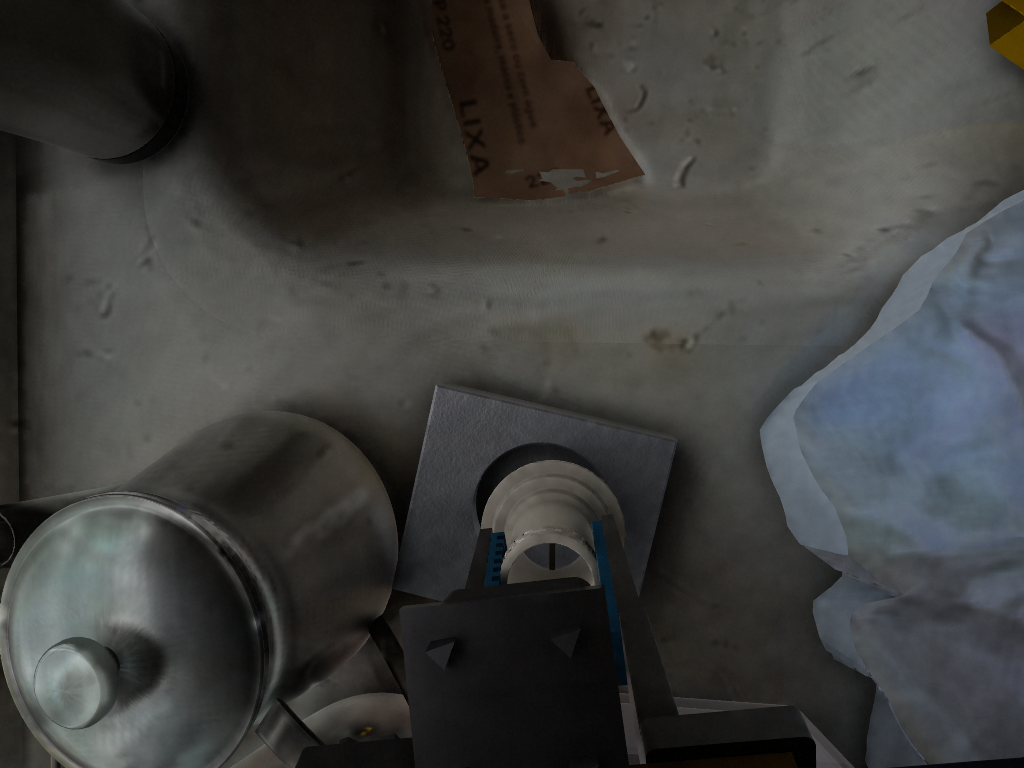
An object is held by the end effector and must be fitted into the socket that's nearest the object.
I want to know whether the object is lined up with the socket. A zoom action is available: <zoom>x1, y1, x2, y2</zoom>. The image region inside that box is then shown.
<zoom>400, 370, 670, 640</zoom>
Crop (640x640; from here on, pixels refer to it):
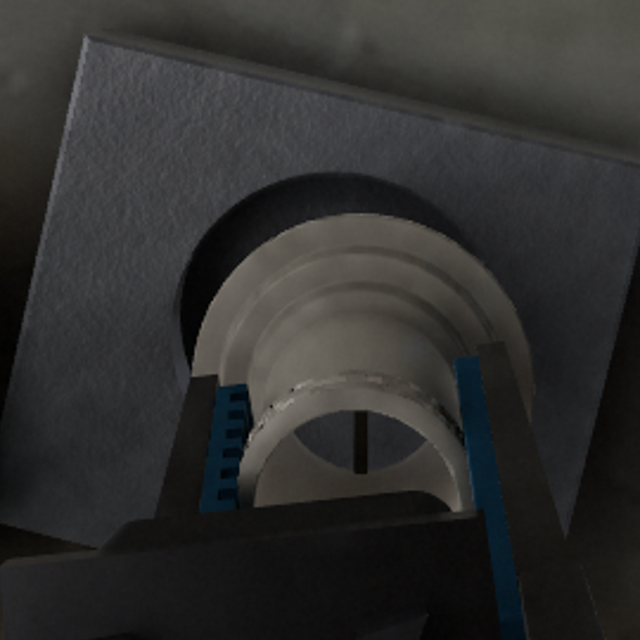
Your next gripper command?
Move the object 4.8 mm left. Then push it straight in.
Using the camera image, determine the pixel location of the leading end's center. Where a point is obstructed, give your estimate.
[361, 381]
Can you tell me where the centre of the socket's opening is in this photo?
[335, 337]
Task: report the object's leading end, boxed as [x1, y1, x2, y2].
[193, 213, 533, 548]
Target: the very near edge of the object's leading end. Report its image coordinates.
[378, 214]
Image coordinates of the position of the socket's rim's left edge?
[171, 318]
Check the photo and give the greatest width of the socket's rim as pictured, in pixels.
335 px
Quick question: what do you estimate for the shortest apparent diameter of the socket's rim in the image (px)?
324 px
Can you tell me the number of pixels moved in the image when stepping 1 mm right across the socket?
6.1
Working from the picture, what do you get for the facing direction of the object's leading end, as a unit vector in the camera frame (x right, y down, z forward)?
[0.08, -0.04, 1.00]
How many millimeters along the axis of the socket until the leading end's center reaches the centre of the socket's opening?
Can't tell exactly from nearly end-on: roughly 1 to 27 mm. A look from the side would settle it.
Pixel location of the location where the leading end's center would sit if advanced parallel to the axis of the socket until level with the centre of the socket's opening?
[364, 343]
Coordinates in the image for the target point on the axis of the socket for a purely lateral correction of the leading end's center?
[330, 375]
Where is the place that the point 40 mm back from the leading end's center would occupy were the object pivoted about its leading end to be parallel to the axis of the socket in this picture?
[356, 476]
